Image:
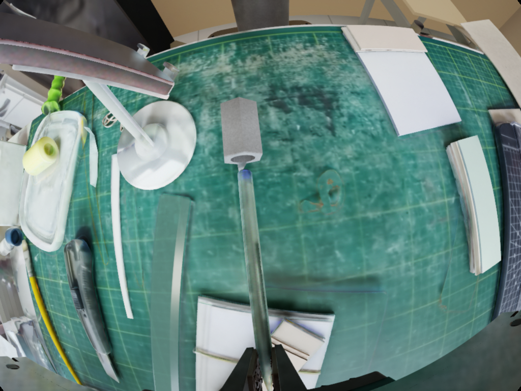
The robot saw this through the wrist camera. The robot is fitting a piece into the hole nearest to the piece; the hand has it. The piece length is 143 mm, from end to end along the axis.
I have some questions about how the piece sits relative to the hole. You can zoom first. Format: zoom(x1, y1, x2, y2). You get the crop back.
zoom(210, 120, 310, 220)
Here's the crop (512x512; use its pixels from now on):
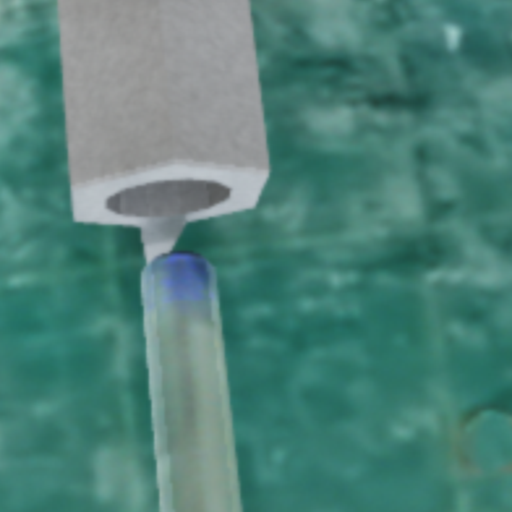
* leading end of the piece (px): (177, 264)
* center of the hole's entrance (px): (168, 199)
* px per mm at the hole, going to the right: 8.4
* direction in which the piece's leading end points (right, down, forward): [-0.11, -0.93, 0.35]
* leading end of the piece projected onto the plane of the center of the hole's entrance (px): (172, 220)
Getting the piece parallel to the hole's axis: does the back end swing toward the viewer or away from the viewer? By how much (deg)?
14 degrees away
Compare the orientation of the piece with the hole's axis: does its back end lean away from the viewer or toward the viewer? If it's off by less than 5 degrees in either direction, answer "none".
toward
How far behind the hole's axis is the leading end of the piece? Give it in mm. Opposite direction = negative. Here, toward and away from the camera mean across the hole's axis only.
9.9
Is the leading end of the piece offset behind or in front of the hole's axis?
behind
